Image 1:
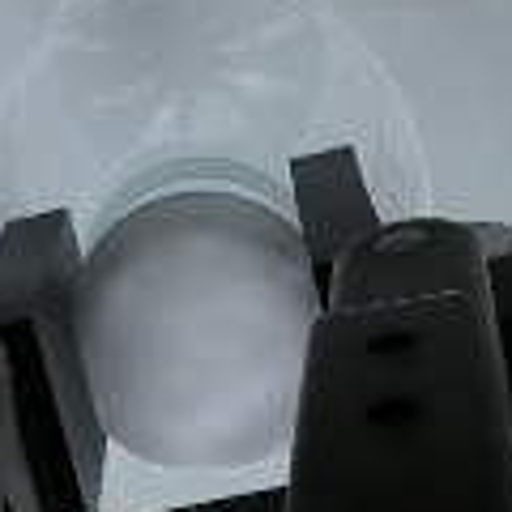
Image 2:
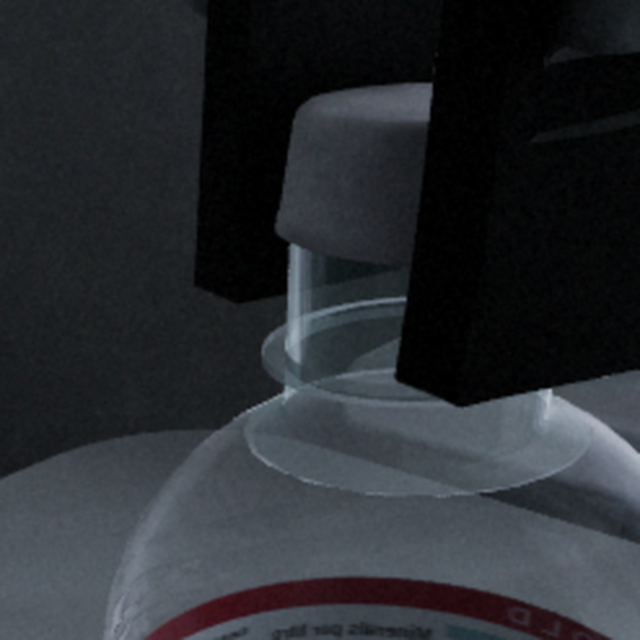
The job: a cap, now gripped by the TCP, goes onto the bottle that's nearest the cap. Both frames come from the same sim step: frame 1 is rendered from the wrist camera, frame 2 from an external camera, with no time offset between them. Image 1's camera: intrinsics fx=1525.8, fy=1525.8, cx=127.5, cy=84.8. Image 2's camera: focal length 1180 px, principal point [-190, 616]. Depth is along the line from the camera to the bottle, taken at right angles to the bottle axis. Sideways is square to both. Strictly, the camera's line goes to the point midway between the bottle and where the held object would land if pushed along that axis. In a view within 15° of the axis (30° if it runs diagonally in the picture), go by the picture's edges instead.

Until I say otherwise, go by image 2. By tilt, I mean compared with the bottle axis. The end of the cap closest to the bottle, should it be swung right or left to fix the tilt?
It should be swung right.
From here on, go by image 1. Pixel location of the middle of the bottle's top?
[202, 280]
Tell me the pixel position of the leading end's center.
[202, 312]
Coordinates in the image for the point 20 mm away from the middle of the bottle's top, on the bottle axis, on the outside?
[207, 338]
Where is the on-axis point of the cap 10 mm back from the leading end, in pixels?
[204, 353]
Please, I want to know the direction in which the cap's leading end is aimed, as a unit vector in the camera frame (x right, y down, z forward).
[0.03, -0.27, 0.96]
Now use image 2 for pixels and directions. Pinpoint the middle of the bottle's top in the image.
[417, 339]
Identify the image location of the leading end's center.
[432, 230]
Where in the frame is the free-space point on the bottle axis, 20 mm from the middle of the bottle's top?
[438, 122]
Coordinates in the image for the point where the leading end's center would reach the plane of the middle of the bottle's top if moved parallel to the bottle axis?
[421, 339]
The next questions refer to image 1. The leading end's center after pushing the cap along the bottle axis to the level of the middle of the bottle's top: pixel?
[200, 283]
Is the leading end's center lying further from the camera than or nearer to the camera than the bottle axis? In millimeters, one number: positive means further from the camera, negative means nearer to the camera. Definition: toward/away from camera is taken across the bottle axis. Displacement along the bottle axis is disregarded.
+0.3
